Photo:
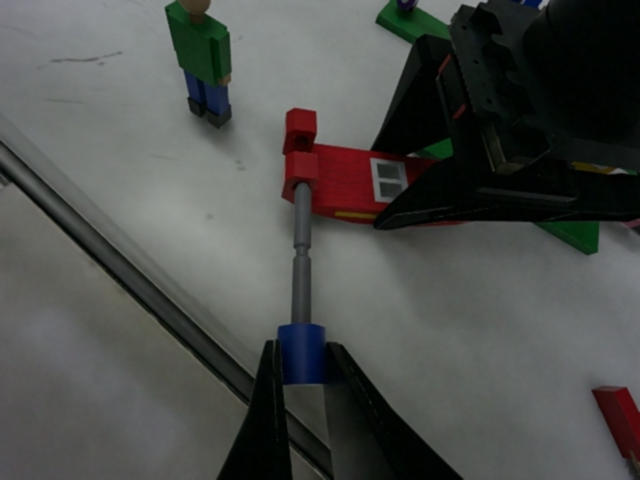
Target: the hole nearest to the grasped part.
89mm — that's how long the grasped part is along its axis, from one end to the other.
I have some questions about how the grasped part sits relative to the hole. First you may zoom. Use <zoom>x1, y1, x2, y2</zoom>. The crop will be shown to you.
<zoom>210, 70, 390, 250</zoom>
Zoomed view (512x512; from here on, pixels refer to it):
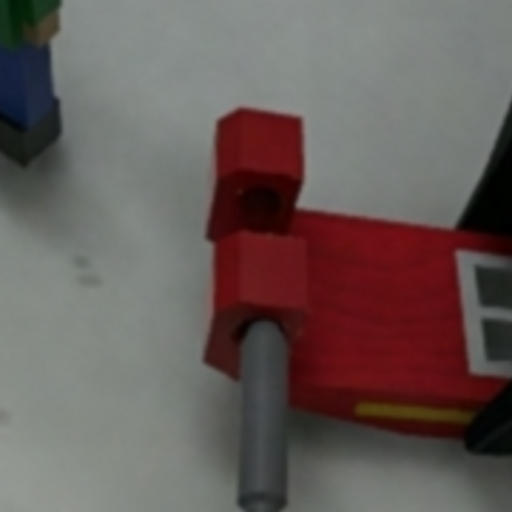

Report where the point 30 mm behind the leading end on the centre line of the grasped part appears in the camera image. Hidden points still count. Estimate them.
[262, 479]

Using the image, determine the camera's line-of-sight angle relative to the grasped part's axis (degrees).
51 degrees

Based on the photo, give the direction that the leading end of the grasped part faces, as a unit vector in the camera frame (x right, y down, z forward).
[-0.02, -0.88, 0.47]

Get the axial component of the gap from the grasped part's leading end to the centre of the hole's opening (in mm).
29.7 mm

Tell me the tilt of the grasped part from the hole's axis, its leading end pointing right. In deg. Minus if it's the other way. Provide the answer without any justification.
+1

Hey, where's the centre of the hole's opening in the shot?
[259, 205]

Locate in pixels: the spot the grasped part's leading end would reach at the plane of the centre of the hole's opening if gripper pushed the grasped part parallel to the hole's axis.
[263, 192]

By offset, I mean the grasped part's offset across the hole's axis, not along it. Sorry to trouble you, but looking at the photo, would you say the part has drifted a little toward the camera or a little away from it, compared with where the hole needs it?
toward

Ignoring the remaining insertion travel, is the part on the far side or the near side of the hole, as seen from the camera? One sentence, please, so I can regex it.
It is on the near side.

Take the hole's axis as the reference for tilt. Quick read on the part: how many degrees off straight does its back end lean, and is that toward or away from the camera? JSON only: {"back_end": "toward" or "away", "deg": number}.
{"back_end": "toward", "deg": 7}

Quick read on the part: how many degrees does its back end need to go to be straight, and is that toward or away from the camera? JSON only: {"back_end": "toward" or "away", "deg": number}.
{"back_end": "away", "deg": 7}

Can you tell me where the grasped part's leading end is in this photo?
[264, 328]

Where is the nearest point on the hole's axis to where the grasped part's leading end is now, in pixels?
[260, 338]
